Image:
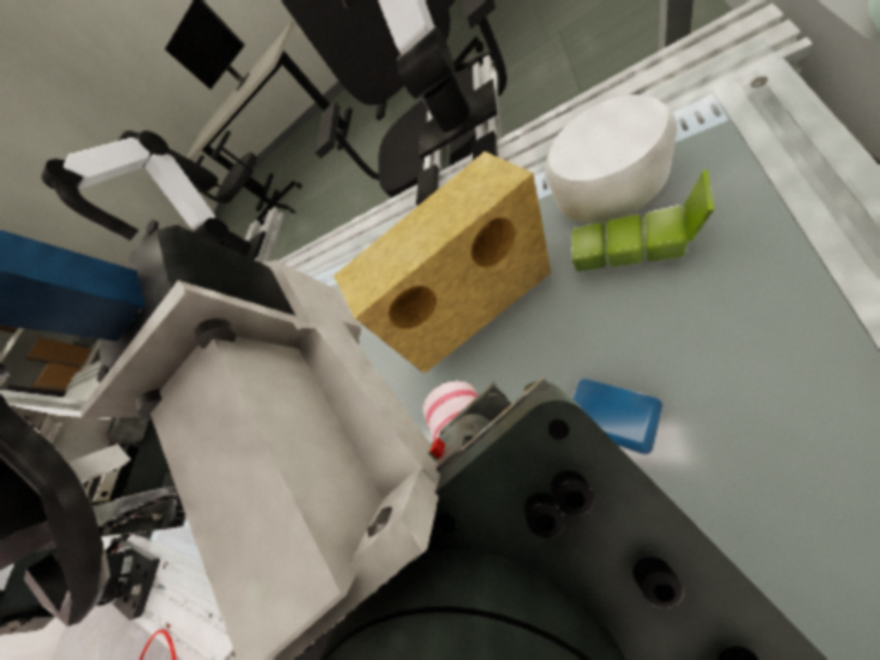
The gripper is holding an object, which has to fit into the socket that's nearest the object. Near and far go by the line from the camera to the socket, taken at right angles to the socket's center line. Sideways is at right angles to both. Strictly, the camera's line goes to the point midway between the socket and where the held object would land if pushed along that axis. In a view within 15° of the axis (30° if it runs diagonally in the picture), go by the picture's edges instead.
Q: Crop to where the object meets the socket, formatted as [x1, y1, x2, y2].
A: [310, 230, 510, 430]
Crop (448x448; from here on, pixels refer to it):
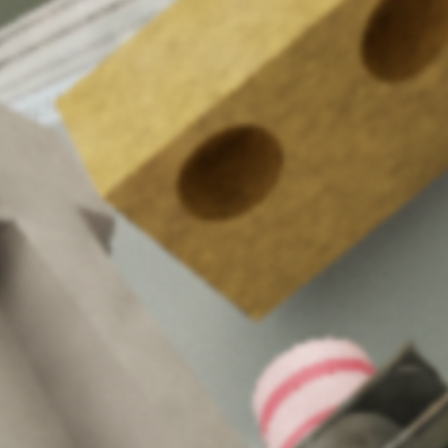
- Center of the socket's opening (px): x=232, y=175
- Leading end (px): x=310, y=382
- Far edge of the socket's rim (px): x=252, y=208
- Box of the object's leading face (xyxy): [252, 335, 366, 425]
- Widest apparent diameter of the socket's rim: 117 px
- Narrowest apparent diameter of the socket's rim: 83 px
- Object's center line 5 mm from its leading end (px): x=317, y=396
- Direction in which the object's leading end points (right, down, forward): [-0.31, -0.52, 0.79]
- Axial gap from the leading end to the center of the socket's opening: 75.0 mm
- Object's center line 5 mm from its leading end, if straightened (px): x=320, y=397
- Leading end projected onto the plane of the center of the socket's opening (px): x=198, y=205

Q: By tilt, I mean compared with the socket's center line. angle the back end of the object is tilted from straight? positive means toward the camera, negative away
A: +14°

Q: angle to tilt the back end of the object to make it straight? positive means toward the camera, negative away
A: -14°

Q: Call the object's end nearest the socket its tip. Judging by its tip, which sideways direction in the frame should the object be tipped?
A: Left

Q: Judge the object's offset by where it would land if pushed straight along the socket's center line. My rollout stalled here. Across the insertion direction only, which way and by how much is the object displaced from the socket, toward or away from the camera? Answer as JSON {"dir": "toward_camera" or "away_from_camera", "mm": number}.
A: {"dir": "away_from_camera", "mm": 2.8}

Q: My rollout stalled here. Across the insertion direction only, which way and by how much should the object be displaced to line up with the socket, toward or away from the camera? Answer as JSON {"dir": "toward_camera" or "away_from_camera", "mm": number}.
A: {"dir": "toward_camera", "mm": 2.8}

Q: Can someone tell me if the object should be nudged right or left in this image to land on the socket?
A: It should be nudged right.

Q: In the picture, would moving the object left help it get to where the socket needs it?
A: No
